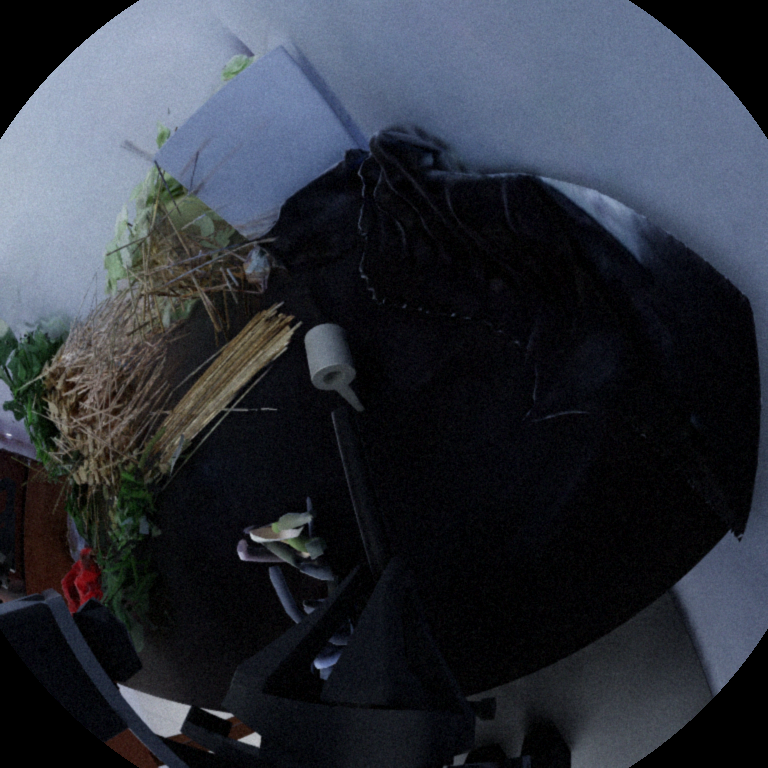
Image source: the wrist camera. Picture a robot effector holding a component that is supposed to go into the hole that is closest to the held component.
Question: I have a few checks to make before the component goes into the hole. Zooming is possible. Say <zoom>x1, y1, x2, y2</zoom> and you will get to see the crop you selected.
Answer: <zoom>250, 340, 430, 520</zoom>
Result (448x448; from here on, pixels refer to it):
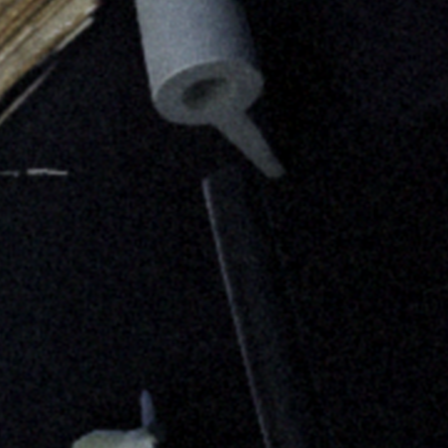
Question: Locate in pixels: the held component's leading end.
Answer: (230, 177)
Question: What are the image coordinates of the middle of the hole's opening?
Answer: (209, 94)
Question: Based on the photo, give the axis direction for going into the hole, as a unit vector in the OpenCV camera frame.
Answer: [-0.28, -0.82, 0.49]
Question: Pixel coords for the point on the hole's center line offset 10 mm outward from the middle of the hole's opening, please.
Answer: (218, 131)
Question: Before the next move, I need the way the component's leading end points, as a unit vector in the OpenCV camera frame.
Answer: [-0.27, -0.82, 0.50]
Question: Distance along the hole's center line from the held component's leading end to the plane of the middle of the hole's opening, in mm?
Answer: 21.0 mm
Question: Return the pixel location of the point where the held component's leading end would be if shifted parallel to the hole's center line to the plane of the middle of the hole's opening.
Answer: (211, 98)
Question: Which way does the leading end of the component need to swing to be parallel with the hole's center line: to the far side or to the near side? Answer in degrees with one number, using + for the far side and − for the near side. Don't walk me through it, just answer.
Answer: 0
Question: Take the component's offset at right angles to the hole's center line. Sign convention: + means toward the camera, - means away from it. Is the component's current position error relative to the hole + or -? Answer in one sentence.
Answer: The error is -.
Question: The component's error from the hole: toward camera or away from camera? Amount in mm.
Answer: Away from camera, 2.0 mm.
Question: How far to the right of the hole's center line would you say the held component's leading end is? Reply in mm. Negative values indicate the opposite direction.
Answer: 0.3
